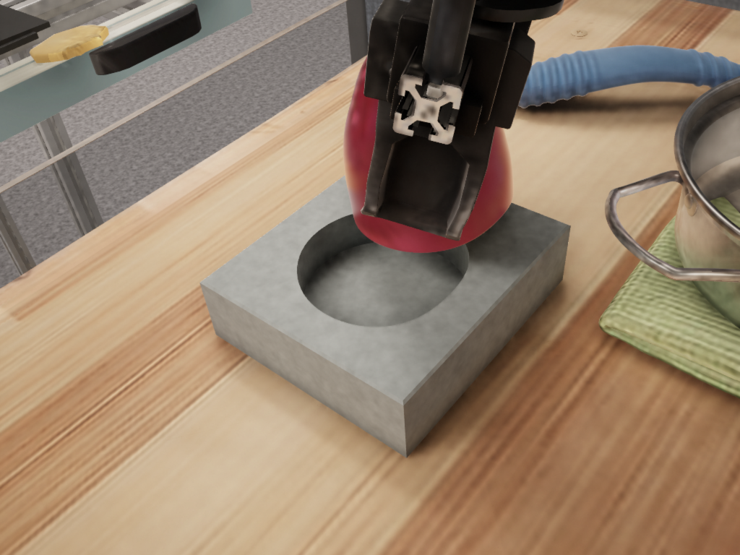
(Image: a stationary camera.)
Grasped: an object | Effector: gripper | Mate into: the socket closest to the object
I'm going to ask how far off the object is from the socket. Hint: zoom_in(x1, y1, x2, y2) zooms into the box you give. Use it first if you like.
zoom_in(180, 10, 630, 460)
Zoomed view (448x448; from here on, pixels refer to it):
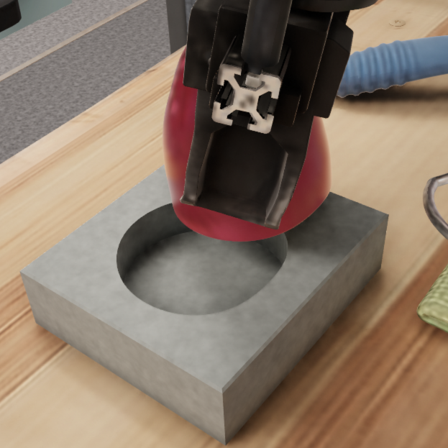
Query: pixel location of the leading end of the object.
(251, 191)
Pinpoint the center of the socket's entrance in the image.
(201, 251)
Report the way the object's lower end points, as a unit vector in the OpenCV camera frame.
[0.15, 0.76, 0.63]
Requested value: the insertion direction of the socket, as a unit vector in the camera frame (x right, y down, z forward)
[0.07, 0.73, 0.68]
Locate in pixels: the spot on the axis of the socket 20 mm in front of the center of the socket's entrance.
(196, 186)
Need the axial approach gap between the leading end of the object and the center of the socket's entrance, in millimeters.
6 mm
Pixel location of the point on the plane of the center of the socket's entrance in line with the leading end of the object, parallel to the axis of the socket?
(251, 207)
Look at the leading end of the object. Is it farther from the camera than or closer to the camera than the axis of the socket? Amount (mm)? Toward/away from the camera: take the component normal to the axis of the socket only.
Farther, 16 mm
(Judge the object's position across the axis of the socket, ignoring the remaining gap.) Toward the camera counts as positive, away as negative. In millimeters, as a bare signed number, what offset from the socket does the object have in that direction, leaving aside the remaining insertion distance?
-16
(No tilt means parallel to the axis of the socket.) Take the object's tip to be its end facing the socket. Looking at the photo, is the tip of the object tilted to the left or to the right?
To the right.
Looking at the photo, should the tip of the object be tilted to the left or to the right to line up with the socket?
To the left.
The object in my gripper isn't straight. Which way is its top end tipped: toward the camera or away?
Away from the camera.
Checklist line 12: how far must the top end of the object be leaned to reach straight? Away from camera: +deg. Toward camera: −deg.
-3°
